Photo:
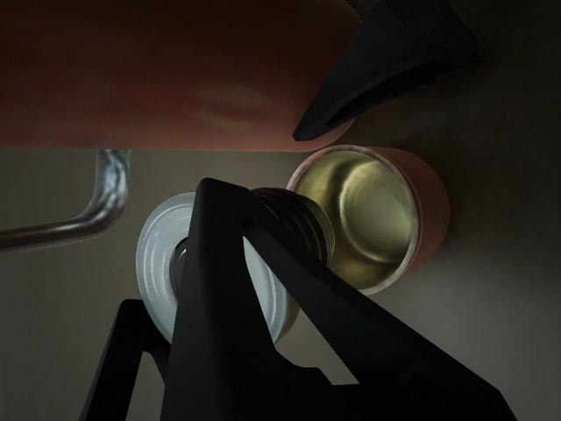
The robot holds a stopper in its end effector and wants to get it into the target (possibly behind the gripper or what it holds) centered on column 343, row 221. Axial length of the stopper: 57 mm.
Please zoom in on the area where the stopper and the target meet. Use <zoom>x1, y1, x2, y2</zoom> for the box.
<zoom>140, 80, 470, 410</zoom>
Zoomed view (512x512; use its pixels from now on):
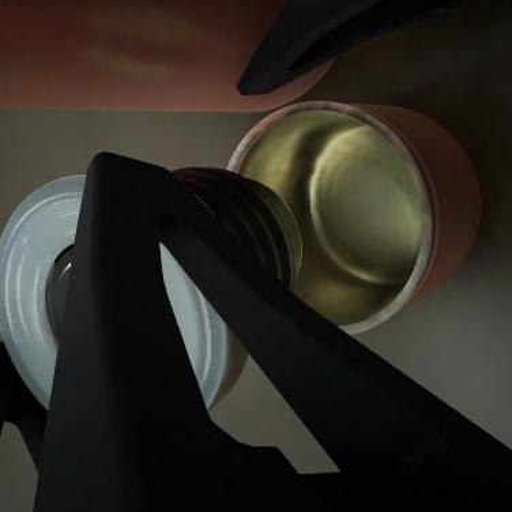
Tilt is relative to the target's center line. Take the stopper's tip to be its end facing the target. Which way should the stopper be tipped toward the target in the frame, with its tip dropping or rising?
dropping
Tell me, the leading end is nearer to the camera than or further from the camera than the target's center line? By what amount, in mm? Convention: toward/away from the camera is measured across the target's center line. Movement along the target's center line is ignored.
5.1 mm further
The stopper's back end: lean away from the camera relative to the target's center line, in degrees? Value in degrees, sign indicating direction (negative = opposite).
-4
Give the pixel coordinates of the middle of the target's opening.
(315, 220)
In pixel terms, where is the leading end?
(242, 241)
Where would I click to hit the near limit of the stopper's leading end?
(299, 226)
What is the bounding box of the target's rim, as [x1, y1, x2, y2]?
[226, 110, 421, 328]
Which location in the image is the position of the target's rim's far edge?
(229, 242)
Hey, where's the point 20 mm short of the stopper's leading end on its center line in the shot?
(200, 263)
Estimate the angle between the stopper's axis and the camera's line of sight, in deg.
31
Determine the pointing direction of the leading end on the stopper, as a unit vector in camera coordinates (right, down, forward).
[0.49, -0.20, 0.85]
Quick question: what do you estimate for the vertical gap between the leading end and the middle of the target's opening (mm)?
28.6
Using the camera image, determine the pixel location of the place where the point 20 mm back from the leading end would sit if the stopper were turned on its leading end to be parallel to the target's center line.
(191, 254)
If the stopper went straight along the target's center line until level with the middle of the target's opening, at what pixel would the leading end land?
(300, 226)
